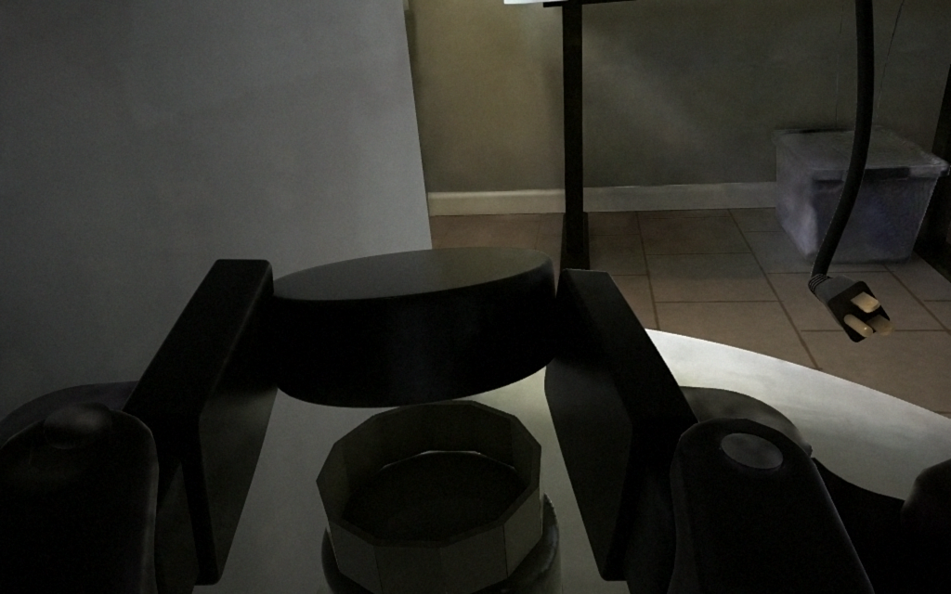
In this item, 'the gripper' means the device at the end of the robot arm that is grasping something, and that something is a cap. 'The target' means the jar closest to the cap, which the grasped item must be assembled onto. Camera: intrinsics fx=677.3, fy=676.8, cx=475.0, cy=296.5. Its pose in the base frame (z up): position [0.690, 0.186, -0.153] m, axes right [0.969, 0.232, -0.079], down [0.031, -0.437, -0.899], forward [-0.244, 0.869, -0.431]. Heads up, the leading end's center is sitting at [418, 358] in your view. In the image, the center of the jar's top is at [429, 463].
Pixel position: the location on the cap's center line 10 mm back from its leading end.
[410, 296]

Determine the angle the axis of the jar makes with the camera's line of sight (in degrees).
51 deg

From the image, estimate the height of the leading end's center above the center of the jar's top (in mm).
20.8 mm

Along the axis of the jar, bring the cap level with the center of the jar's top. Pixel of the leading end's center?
[432, 463]

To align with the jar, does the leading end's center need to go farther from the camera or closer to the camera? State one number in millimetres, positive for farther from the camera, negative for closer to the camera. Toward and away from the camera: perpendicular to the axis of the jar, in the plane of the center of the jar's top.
0.1

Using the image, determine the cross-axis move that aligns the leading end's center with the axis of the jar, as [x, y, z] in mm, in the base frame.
[-0.4, -0.1, 0.0]

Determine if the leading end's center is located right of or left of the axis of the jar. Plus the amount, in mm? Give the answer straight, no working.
Right, 0.4 mm

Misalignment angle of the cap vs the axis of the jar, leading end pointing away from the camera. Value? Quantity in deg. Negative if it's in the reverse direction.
-14

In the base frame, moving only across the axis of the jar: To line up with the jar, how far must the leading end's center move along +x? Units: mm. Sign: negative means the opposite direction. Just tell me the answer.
-0.4
